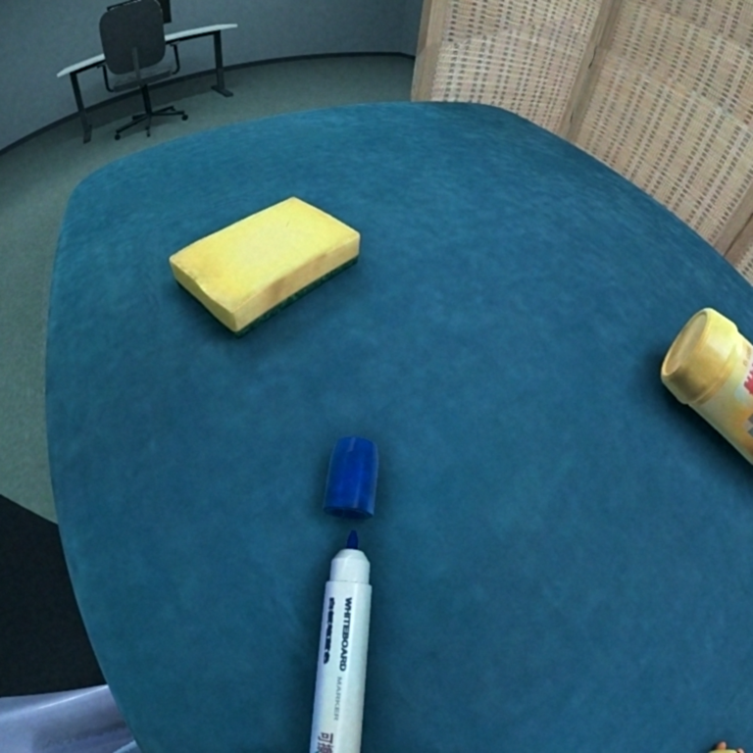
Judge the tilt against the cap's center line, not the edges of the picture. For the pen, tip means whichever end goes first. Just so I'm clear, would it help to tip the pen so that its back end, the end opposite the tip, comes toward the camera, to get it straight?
No
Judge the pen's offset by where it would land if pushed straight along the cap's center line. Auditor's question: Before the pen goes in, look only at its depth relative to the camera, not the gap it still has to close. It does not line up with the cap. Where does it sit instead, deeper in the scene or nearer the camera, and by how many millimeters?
Nearer the camera, 4.3 mm
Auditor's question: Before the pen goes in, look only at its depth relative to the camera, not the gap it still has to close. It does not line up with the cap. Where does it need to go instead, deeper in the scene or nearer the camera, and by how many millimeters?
Deeper in the scene, 4.3 mm
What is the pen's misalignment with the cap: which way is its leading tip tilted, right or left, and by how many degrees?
Left, 2 degrees
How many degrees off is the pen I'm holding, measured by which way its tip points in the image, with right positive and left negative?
-2°
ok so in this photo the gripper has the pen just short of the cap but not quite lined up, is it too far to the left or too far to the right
too far to the right
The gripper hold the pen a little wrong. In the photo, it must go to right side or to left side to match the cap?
Left side
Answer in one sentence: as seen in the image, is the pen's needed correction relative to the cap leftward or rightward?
Its needed correction is leftward.
